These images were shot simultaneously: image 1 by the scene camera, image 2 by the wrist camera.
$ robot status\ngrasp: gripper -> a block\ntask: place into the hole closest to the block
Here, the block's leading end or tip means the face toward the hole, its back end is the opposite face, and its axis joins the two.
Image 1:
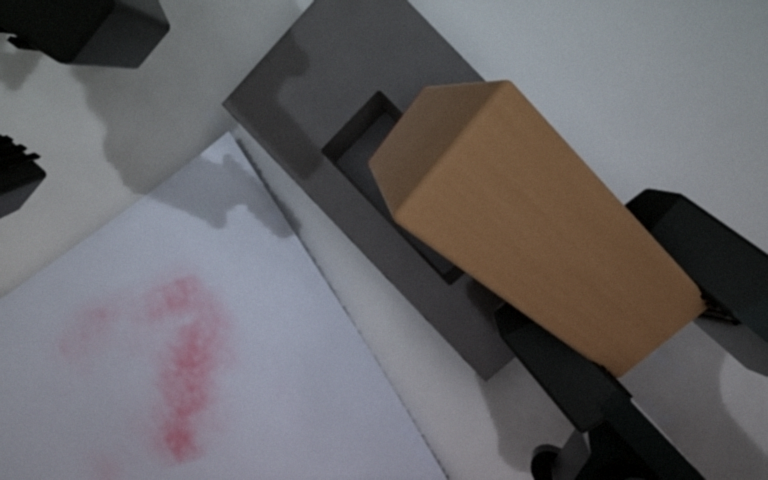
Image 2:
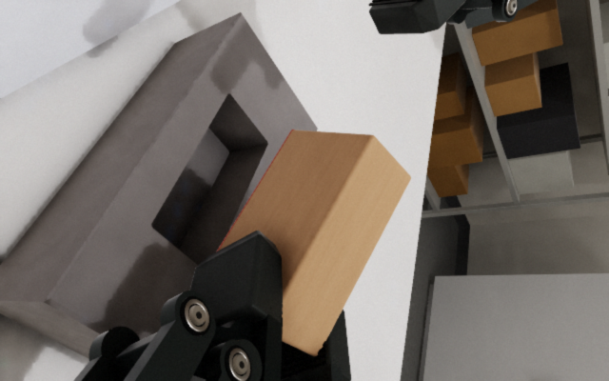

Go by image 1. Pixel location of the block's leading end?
(478, 197)
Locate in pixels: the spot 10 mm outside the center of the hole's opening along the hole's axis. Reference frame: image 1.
(414, 185)
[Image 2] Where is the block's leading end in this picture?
(269, 218)
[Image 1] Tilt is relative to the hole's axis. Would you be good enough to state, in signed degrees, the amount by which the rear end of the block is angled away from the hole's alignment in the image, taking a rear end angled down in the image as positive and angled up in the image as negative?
+20.4°
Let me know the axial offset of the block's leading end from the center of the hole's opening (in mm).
18.0 mm
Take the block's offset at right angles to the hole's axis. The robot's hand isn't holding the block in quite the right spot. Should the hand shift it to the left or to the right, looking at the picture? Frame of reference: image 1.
It should shift it to the left.
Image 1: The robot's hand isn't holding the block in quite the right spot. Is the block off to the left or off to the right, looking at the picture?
It's off to the right.
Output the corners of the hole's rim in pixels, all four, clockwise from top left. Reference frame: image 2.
(229, 92), (268, 143), (208, 274), (150, 225)
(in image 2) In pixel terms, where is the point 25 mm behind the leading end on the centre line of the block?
(331, 240)
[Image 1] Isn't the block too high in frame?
No
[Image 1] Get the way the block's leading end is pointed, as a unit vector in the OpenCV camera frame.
[-0.13, -0.41, 0.90]
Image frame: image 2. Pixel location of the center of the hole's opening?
(219, 177)
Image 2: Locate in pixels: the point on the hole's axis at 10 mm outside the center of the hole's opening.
(245, 172)
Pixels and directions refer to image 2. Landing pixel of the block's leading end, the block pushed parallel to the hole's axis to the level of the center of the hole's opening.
(218, 223)
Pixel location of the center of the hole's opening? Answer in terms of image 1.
(414, 188)
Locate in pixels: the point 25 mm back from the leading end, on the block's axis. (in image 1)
(555, 252)
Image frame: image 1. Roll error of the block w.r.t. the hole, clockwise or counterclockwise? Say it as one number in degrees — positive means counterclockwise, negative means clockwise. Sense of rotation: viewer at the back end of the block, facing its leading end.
8.1
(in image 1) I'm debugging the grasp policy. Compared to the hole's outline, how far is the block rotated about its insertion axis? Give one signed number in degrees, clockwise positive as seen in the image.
-8.1°
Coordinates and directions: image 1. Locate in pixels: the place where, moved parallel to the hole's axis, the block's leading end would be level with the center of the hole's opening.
(464, 201)
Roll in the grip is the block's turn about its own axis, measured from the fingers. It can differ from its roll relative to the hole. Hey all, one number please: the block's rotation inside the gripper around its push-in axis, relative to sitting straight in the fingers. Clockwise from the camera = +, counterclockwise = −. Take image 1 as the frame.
-6.9°
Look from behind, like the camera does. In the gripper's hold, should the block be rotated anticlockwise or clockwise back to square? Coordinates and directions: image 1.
It should be rotated clockwise by 6.9 degrees.
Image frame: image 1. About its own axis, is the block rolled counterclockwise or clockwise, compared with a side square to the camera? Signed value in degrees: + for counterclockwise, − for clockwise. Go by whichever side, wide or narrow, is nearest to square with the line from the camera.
-4.0
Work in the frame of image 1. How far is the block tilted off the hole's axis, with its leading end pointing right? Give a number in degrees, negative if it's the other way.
-12.9
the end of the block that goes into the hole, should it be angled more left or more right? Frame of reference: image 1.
right
